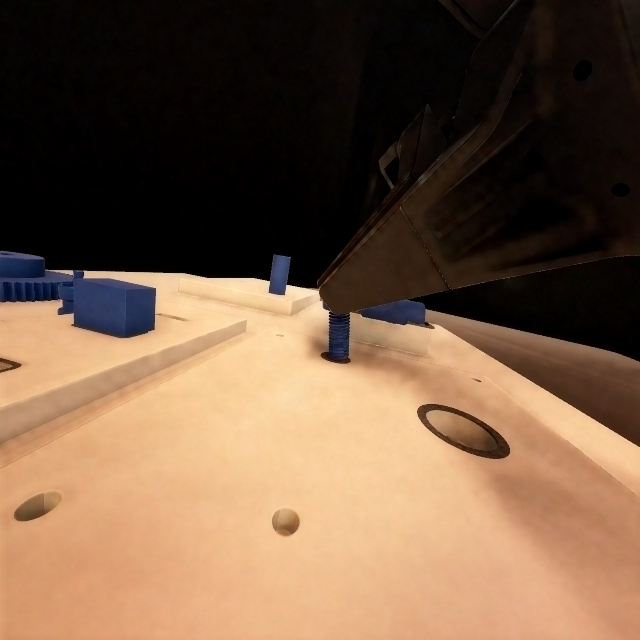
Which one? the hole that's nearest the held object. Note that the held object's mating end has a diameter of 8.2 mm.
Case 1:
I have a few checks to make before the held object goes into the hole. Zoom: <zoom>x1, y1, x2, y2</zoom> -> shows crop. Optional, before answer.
<zoom>280, 300, 380, 400</zoom>
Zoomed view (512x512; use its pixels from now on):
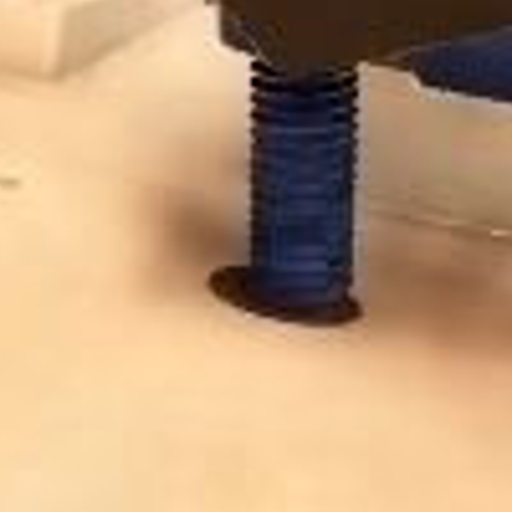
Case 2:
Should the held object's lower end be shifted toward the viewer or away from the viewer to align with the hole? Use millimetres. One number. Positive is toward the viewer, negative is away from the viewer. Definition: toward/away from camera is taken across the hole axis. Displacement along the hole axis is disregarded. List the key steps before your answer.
Leading end at (300, 286), hole at (284, 294)
Gap along the axis ≈ 1.8 mm
Pushed straight in, it lands at (295, 307)
Its miss has a component of 10.8 px toward the viewer
Scale that way ≈ 4.22 px/mm
Offset = 10.8 / 4.22 = 2.6 mm
=> -2.6
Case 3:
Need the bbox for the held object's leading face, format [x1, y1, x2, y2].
[247, 264, 352, 309]
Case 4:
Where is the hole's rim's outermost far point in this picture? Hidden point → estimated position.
(288, 276)
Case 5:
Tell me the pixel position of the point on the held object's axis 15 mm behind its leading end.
(305, 104)
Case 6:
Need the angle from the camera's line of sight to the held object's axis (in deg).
65 degrees
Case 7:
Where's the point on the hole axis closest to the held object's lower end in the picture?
(288, 273)
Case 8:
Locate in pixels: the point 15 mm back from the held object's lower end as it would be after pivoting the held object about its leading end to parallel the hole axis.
(338, 102)
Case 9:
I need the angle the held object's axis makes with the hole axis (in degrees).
12 degrees
